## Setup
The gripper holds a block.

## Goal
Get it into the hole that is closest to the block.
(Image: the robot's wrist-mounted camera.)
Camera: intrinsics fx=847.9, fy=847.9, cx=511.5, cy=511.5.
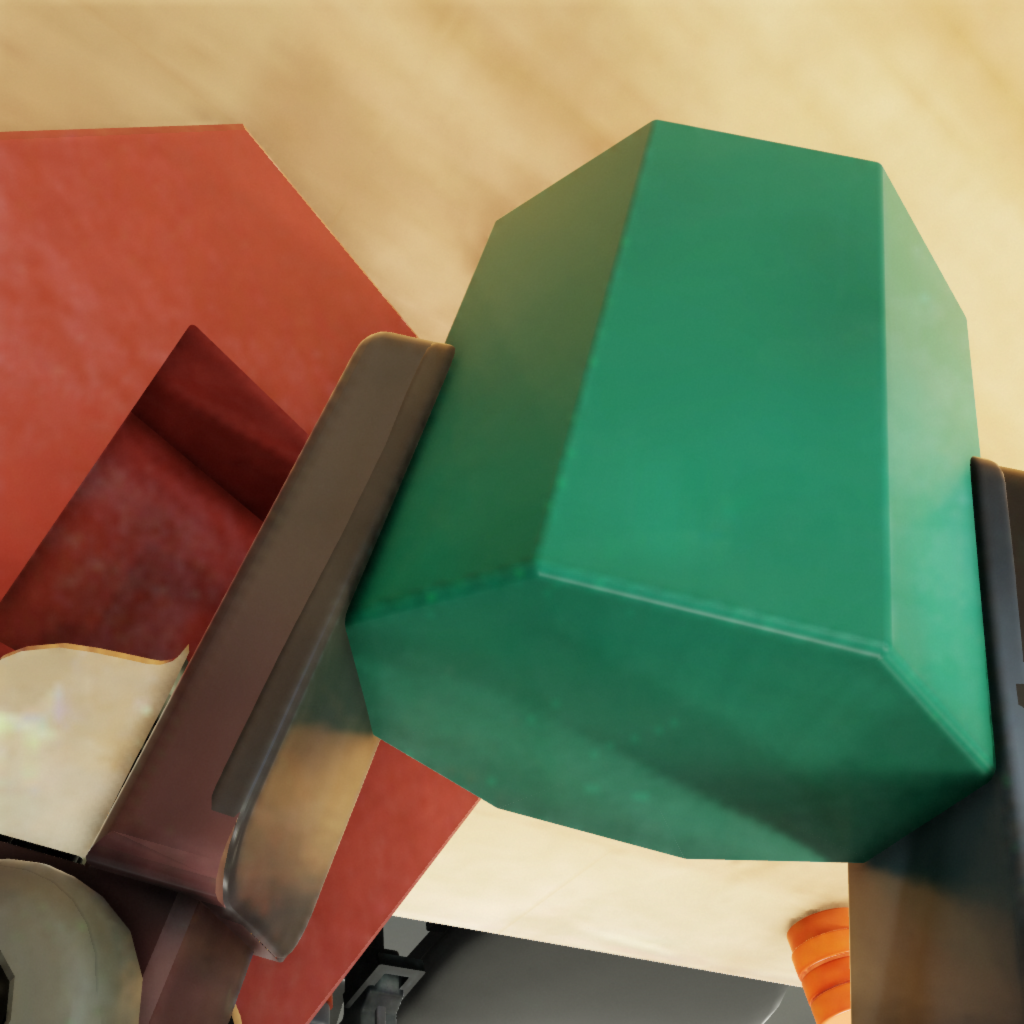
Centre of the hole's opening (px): x=243, y=566
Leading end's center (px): x=490, y=562
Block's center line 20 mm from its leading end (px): x=688, y=507
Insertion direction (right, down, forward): [-0.82, 0.15, 0.56]
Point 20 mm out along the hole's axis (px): x=375, y=543
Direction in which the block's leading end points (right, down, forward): [-0.73, 0.24, 0.64]
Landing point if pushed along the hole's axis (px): x=244, y=598

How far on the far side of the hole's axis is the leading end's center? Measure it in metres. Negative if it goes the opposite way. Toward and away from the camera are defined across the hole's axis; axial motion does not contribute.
-0.001

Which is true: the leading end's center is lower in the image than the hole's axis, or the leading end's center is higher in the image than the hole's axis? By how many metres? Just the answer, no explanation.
Lower, 0.003 m

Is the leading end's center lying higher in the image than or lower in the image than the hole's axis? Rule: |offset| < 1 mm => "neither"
Lower

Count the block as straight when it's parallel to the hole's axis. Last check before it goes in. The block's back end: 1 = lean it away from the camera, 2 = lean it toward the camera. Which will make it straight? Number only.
1

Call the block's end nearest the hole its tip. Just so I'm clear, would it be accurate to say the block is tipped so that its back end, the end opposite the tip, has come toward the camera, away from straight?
Yes

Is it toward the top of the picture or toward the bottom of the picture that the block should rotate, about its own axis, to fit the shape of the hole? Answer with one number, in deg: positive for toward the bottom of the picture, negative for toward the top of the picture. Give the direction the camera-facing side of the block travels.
0

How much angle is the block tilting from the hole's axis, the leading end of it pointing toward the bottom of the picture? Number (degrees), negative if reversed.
6

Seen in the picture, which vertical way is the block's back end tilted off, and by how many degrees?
Up, 6°
